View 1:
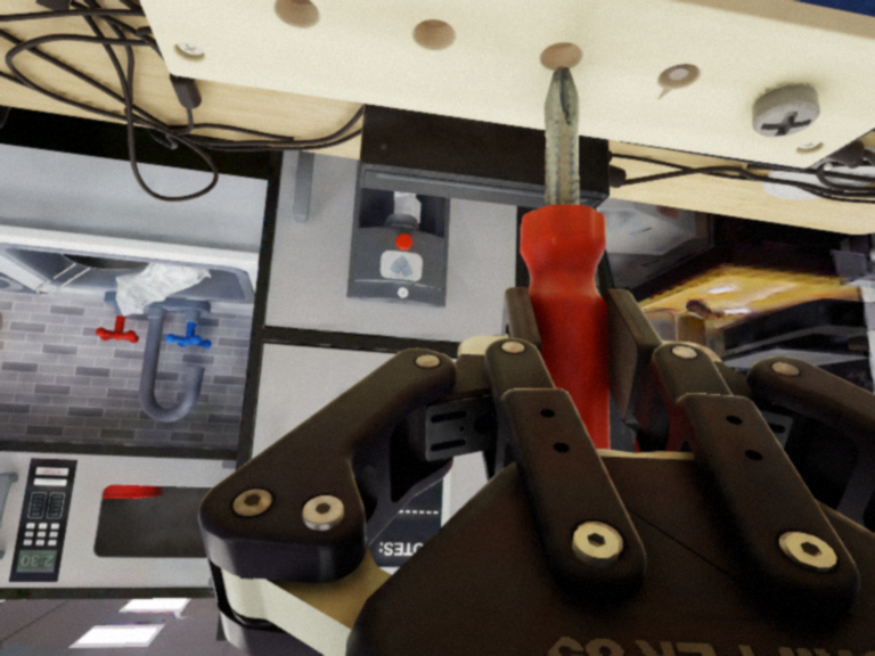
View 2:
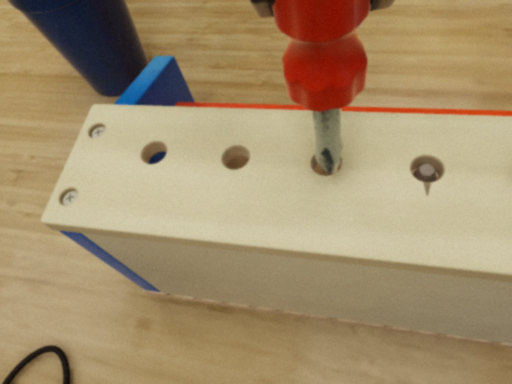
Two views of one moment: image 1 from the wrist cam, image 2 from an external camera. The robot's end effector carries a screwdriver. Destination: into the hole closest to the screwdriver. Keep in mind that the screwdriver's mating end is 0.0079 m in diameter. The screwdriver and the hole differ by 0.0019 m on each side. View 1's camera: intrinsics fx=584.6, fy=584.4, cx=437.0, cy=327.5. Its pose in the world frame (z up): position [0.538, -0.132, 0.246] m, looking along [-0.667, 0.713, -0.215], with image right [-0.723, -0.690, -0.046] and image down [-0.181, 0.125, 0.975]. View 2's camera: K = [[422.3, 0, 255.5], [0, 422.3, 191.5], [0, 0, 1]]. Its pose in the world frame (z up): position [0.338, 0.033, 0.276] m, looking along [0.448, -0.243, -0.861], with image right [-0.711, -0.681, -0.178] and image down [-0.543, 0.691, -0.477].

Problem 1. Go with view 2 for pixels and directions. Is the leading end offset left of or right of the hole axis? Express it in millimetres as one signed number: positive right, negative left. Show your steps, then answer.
Leading end at (330, 170), hole at (326, 162)
Gap along the axis ≈ 1.1 mm
Pushed straight in, it lands at (330, 171)
Its miss has a component of 3.4 px right
Scale that way ≈ 2.41 px/mm
Offset = 3.4 / 2.41 = 1.4 mm
Final answer: 1.4

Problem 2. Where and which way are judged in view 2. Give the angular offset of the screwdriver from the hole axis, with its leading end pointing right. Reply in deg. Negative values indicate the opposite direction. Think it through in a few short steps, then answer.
Leading end at (330, 170)
50 mm back along its center line: (325, 85)
If it were straight, that would be at (325, 87)
The difference has a component of 0.5 px left
At about 3.23 px/mm, that's 0.5 / 3.23 = 0.2 mm
Its tail end leans asin(0.2 / 50) = 0° that way
Final answer: 0

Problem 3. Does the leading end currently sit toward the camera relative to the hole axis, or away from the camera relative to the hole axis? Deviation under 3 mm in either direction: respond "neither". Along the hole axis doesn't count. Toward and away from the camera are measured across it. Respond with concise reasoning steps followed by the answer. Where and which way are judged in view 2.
View 2: leading end at (330, 170), hole at (326, 162)
View 1: leading end at (562, 69), hole at (561, 57)
Let g be the gap along the axis, d the offset away from view 2's camera, and s the offset to the right in view 2
s ≈ 1.4 mm
In view 2 it looks -3.2 mm out along the axis: 0.54 g + 0.84 d - 0.01 s = -3.2
In view 1 it looks 3.7 mm out along the axis: 0.8 g - 0.59 d + 0.14 s = 3.7
Solving: g = 1.1 mm, d = -4.5 mm
Final answer: Toward
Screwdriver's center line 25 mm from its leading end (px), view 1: (562, 140)
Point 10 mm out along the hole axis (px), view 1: (561, 85)
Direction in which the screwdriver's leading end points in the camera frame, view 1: [0.05, -0.97, 0.23]
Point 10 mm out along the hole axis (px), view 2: (325, 149)
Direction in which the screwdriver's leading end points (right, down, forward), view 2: [0.18, 0.49, 0.85]
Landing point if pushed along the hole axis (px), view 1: (562, 66)

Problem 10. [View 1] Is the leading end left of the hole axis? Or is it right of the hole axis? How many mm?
0.3 mm right
